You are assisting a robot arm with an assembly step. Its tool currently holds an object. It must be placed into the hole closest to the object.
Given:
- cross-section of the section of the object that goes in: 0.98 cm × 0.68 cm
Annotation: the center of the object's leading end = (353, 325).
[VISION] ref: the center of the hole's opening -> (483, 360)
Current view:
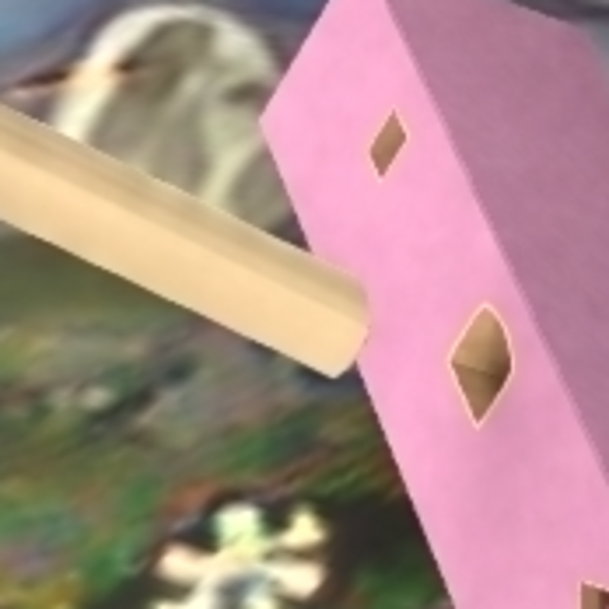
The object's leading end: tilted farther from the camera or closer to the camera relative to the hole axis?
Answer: closer
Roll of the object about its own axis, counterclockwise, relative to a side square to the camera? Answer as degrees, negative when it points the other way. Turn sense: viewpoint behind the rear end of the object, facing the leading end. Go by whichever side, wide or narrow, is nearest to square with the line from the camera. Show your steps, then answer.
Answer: Across its leading end, its midline runs from (333, 353) to (373, 297)
Square to the camera, that would run from (337, 359) to (369, 292)
So it's rolled about 25° clockwise
So: -25
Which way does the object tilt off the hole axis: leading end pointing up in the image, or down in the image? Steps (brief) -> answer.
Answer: Leading end at (353, 325)
30 mm back along its center line: (67, 191)
If it were straight, that would be at (60, 229)
The difference has a component of 39.4 px up in the image
At about 11.5 px/mm, that's 39.4 / 11.5 = 3.4 mm
Its rear end leans asin(3.4 / 30) = 7° that way, so its leading end points down in the image
So: down
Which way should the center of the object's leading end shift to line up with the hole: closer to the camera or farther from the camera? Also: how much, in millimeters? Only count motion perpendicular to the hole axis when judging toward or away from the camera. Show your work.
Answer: Leading end at (353, 325), hole at (483, 360)
Gap along the axis ≈ 12.6 mm
Pushed straight in, it lands at (470, 364)
Its miss has a component of 11.2 px farther from the camera
Scale that way ≈ 5.24 px/mm
Offset = 11.2 / 5.24 = 2.1 mm
So: 2.1 mm closer
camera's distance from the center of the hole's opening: 40.8 cm
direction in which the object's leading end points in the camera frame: [0.81, 0.38, 0.44]
